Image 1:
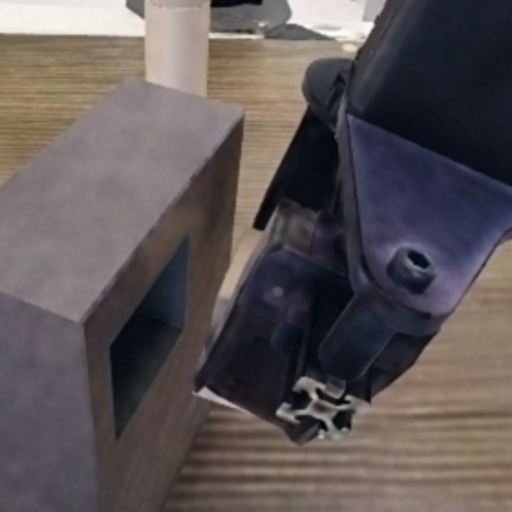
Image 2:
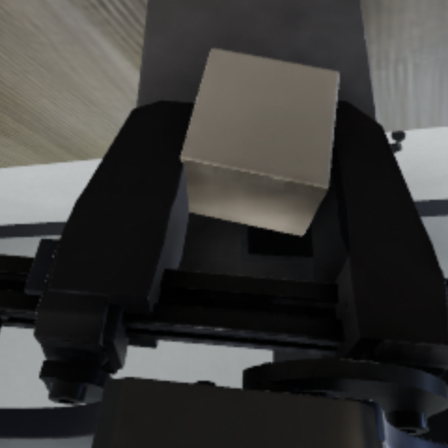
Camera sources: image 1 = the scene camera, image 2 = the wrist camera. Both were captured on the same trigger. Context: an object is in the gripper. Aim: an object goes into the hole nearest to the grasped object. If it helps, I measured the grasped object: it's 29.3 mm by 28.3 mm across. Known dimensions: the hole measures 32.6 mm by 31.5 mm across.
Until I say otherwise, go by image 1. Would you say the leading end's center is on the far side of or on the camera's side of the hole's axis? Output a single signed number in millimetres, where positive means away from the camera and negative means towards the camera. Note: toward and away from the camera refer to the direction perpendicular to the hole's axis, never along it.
+12.6

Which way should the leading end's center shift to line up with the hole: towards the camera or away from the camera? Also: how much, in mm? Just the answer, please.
towards, 12.6 mm

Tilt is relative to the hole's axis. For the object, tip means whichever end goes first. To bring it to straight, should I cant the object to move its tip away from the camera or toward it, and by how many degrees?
Tip away from the camera, 8.8°

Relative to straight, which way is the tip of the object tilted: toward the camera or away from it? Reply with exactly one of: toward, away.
toward

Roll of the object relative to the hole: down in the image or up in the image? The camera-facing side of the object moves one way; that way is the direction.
up

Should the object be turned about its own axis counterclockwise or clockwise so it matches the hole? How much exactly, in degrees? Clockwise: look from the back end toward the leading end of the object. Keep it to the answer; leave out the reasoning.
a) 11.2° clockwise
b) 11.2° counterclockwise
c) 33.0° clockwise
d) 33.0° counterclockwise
b

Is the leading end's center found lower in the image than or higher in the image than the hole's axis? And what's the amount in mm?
higher, 11.2 mm

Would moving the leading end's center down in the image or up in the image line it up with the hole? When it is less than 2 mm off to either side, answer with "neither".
down
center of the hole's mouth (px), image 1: [153, 336]
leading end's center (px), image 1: [220, 305]
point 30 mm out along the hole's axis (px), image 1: [288, 389]
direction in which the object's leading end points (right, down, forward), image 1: [-0.95, -0.29, 0.11]
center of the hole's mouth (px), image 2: [306, 196]
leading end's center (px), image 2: [253, 171]
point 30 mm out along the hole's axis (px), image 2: [347, 160]
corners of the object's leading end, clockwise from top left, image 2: [209, 113], [315, 134], [303, 237], [184, 211]
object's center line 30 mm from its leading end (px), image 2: [265, 112]
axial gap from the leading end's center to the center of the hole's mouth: 8.5 mm
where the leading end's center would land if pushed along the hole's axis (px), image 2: [246, 180]
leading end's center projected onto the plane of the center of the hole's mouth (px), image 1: [186, 292]
